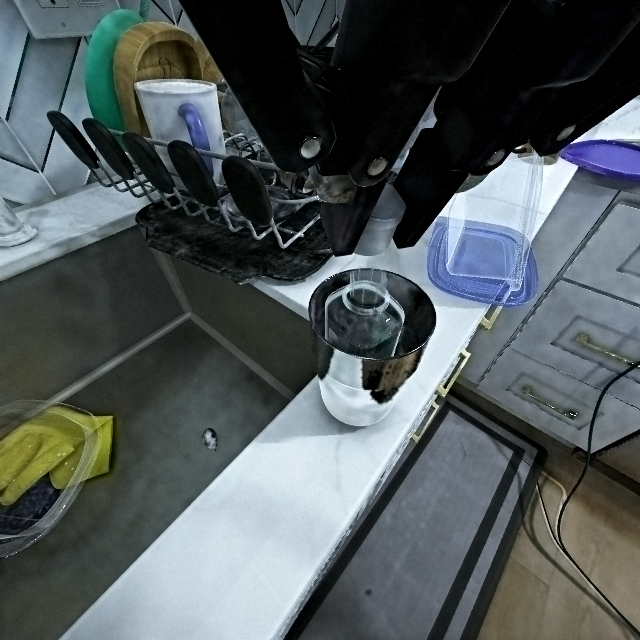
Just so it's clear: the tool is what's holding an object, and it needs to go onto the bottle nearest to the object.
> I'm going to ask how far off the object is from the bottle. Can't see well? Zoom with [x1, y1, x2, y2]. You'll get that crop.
[280, 210, 390, 320]
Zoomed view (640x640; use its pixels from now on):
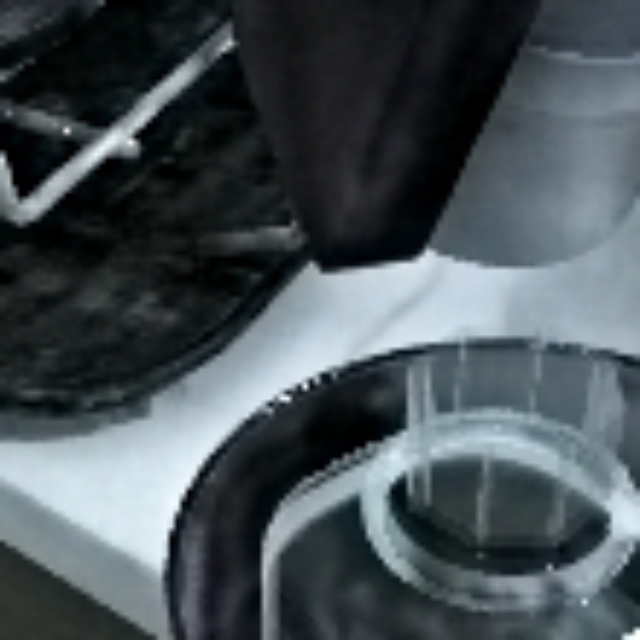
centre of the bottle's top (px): (516, 384)
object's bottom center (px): (483, 150)
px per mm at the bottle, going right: 12.2
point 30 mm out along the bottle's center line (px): (563, 48)
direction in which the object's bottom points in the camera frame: [-0.13, 0.51, 0.85]
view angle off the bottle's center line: 51°
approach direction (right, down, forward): [0.01, 0.67, 0.74]
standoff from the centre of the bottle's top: 23 mm
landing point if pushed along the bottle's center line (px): (457, 396)
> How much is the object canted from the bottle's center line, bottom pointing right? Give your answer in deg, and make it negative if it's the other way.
-10
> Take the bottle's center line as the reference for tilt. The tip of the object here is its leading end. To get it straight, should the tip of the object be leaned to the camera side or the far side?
Lean it 10° to the camera side.
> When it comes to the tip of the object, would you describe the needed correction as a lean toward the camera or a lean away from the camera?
Toward
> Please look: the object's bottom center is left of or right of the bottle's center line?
left
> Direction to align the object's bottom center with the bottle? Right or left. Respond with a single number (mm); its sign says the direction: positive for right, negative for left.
5
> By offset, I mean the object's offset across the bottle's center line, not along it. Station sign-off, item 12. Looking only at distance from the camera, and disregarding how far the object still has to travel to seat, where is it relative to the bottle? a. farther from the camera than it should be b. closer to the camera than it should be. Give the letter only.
b
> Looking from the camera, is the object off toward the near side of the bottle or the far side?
Near side
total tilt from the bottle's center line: 14°
